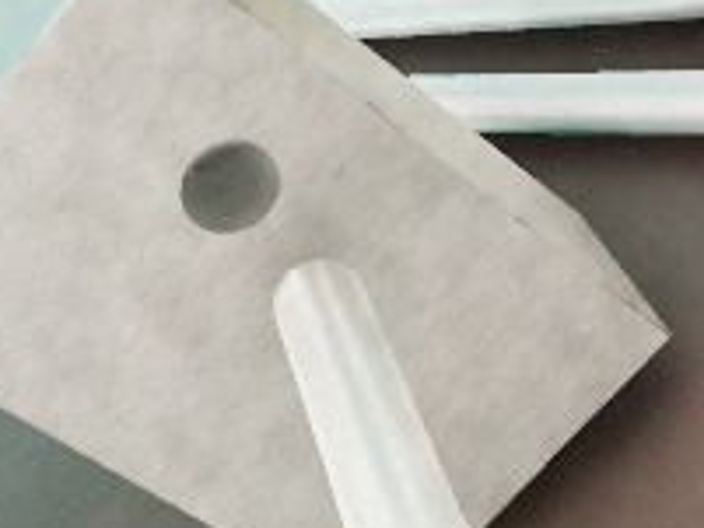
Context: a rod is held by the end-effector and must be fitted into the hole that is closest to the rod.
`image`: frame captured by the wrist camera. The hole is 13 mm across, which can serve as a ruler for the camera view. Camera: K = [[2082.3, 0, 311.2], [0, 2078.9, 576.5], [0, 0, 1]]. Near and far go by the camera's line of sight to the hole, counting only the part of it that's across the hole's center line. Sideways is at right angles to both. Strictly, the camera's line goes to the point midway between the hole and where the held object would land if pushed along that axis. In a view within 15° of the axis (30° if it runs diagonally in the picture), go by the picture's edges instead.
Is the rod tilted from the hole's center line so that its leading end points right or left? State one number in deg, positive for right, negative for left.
3

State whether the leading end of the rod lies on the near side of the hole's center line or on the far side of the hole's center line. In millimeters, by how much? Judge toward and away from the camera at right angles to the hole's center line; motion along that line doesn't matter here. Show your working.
Leading end at [319, 301], hole at [230, 187]
Gap along the axis ≈ 16.0 mm
Pushed straight in, it lands at [286, 239]
Its miss has a component of 72.5 px to the far side
Scale that way ≈ 6.7 px/mm
Offset = 72.5 / 6.7 = 10.8 mm
Answer: 10.8 mm to the far side

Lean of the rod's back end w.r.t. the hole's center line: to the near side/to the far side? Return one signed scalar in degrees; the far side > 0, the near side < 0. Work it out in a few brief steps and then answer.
If it were straight, the rod would be seen about 34° from end-on
It's seen about 25° from end-on
Its back end leans 34 - 25 = 9° to the near side, so its leading end points to the far side
Answer: -9

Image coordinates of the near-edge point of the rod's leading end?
[300, 263]

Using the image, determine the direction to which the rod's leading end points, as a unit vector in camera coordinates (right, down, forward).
[-0.15, -0.51, 0.85]

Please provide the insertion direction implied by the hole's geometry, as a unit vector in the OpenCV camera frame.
[-0.26, -0.60, 0.75]

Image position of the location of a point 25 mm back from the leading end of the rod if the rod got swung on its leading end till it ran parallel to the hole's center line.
[376, 410]

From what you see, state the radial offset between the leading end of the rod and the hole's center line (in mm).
11.3
